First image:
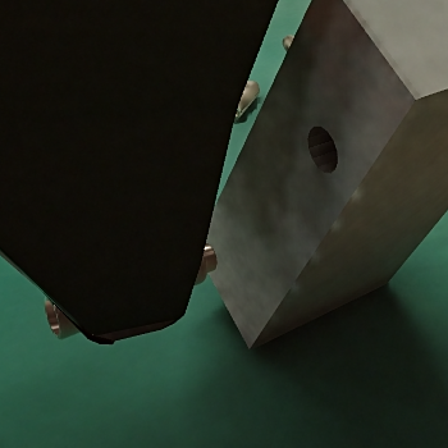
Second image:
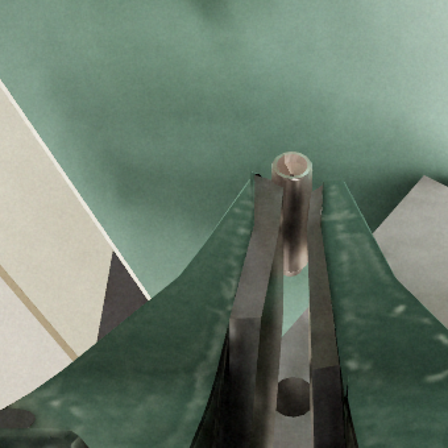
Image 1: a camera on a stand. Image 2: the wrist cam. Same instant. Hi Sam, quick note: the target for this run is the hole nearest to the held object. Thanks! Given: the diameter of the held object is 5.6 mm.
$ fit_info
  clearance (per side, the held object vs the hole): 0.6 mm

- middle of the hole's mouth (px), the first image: [322, 149]
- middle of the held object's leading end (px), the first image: [211, 255]
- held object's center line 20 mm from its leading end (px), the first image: [60, 314]
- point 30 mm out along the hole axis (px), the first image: [121, 221]
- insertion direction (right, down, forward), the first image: [0.79, -0.22, 0.57]
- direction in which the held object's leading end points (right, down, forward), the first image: [0.81, -0.22, 0.55]
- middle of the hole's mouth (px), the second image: [293, 396]
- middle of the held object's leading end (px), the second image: [290, 267]
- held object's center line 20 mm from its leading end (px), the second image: [291, 170]
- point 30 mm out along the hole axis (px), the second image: [291, 265]
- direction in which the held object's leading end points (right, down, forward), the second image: [-0.01, 0.79, 0.61]
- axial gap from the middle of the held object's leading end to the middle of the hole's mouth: 18.7 mm
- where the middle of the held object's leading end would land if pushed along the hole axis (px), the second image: [291, 345]
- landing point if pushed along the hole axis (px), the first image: [326, 209]
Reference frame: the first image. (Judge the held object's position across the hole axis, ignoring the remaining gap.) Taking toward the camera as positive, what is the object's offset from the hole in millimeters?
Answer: -4.5 mm
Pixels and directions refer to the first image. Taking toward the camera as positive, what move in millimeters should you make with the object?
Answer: 4.5 mm
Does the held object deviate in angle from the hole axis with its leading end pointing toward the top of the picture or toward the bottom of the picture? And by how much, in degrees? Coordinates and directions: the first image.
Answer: down, 1°
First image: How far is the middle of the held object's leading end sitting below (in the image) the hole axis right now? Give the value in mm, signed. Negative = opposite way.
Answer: 7.8
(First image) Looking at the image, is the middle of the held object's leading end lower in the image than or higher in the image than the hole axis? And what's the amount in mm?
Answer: lower, 7.8 mm
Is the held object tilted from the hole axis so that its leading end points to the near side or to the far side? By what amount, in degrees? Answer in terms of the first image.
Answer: near side, 1°
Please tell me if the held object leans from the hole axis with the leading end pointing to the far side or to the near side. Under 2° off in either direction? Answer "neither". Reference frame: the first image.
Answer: neither
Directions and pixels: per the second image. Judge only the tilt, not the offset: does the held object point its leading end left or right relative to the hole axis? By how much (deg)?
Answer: left, 1°
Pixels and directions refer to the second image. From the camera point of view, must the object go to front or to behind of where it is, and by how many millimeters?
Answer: To front, 9.0 mm
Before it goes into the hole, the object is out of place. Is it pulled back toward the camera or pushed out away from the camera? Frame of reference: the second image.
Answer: Pushed out
